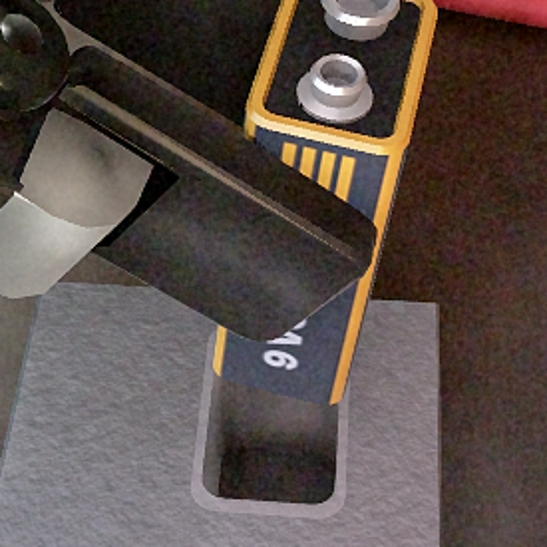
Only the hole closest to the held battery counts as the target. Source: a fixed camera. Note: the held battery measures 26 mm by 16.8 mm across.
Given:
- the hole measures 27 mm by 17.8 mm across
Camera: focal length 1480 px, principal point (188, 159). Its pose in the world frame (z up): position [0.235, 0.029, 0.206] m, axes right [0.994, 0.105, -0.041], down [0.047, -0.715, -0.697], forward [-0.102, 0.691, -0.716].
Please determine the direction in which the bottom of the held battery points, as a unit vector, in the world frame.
[-0.11, 0.00, -0.99]
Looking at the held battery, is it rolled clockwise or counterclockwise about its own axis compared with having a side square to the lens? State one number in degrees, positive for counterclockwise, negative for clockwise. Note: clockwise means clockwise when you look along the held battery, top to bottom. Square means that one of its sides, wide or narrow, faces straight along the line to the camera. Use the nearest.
-3
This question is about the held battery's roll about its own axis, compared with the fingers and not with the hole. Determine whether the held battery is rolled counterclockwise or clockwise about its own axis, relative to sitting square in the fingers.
clockwise
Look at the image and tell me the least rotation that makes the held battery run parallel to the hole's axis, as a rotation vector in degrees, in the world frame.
[0, -6, 0]
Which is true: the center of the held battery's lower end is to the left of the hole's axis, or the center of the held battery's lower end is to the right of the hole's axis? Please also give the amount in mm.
right, 2.8 mm
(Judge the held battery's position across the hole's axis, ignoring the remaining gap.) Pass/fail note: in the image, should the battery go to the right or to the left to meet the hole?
To the left
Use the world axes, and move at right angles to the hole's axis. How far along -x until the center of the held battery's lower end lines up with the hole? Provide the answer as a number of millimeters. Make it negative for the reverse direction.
+2.7
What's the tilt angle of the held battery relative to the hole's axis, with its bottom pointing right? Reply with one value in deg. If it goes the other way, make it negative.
-6
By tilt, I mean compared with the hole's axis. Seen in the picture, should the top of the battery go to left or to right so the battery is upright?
left
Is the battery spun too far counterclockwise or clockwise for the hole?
Clockwise
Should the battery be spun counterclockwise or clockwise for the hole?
Counterclockwise
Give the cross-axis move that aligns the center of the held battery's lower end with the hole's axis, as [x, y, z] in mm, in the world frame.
[-2.7, -0.2, 0.0]
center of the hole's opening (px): (273, 415)
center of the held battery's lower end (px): (295, 314)
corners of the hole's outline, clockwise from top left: (218, 333), (341, 341), (334, 506), (199, 496)
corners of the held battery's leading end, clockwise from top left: (253, 224), (377, 254), (341, 413), (206, 379)
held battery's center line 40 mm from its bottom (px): (339, 86)
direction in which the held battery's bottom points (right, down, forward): [-0.07, 0.69, 0.72]
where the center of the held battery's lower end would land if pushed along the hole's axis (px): (293, 415)
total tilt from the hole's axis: 6°
